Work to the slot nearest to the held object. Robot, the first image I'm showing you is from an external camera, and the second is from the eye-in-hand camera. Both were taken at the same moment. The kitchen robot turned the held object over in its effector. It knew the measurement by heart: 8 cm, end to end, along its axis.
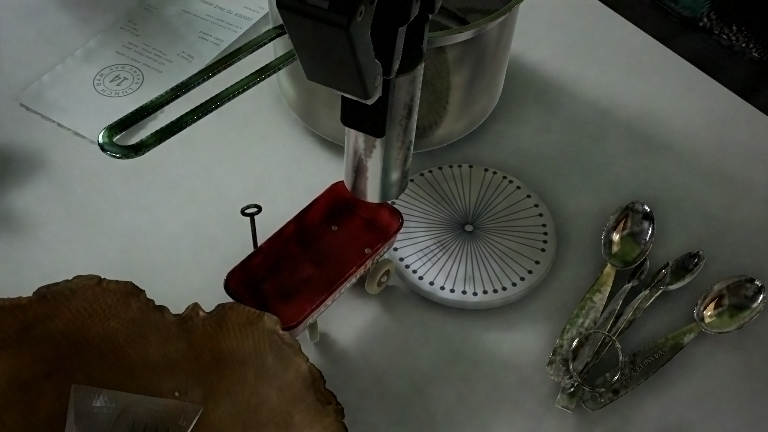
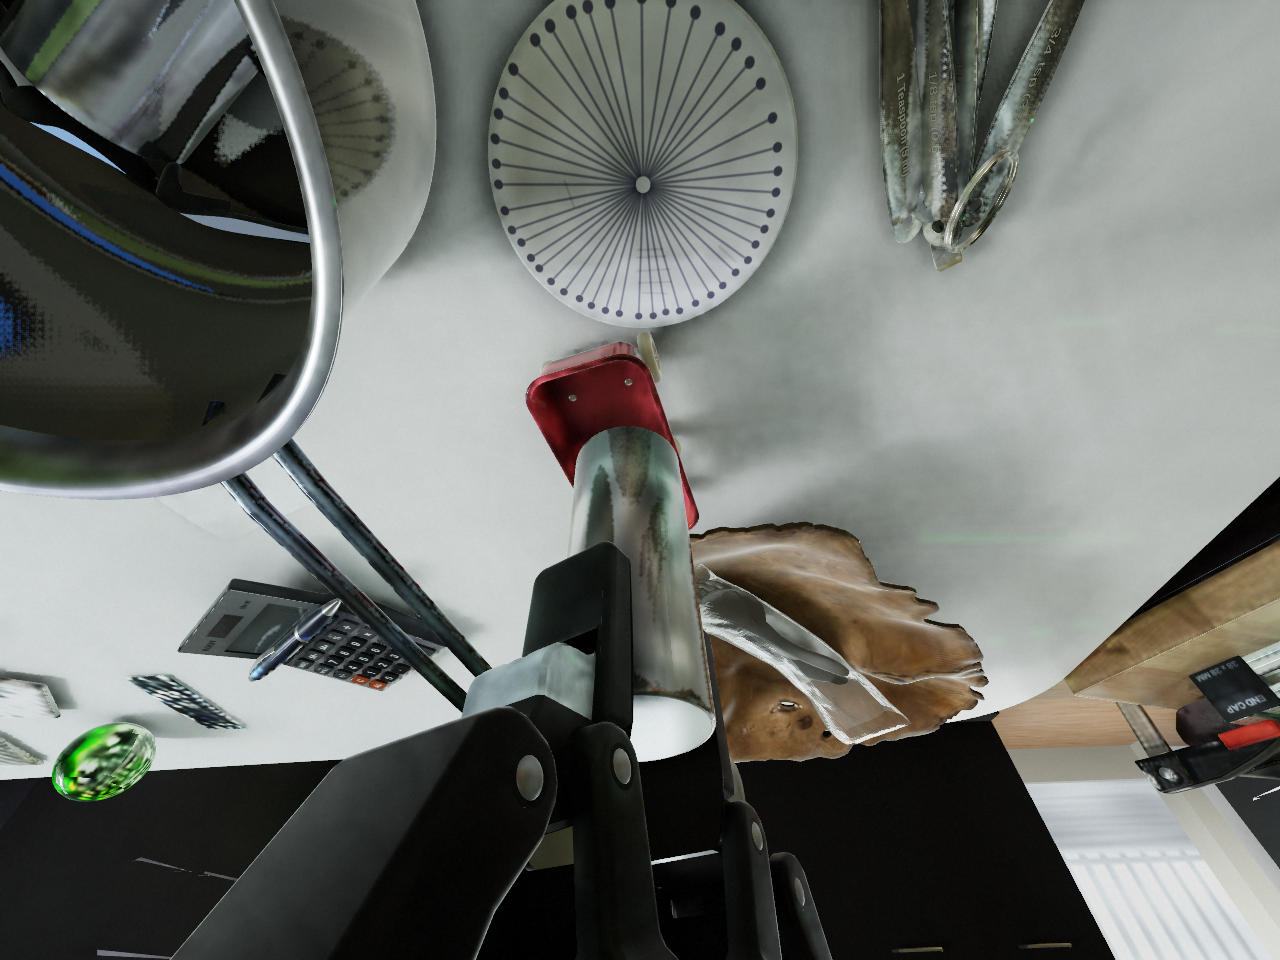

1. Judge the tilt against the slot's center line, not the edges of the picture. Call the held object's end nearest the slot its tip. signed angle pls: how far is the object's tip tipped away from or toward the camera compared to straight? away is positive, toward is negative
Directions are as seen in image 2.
+2°
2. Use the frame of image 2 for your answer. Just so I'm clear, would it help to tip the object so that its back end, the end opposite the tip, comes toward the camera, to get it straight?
No
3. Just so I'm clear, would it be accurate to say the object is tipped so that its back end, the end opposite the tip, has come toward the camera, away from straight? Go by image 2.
Yes
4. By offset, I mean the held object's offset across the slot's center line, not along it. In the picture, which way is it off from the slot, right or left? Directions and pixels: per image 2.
right
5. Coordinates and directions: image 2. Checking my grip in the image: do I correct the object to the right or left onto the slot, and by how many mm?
Left, 2.1 mm
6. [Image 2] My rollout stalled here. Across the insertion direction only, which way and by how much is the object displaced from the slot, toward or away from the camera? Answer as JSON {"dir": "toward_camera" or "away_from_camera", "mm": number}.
{"dir": "toward_camera", "mm": 33.4}
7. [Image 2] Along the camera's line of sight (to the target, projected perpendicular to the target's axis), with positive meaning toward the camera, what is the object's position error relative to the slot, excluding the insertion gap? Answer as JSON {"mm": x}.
{"mm": 33.4}
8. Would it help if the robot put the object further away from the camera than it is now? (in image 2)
Yes
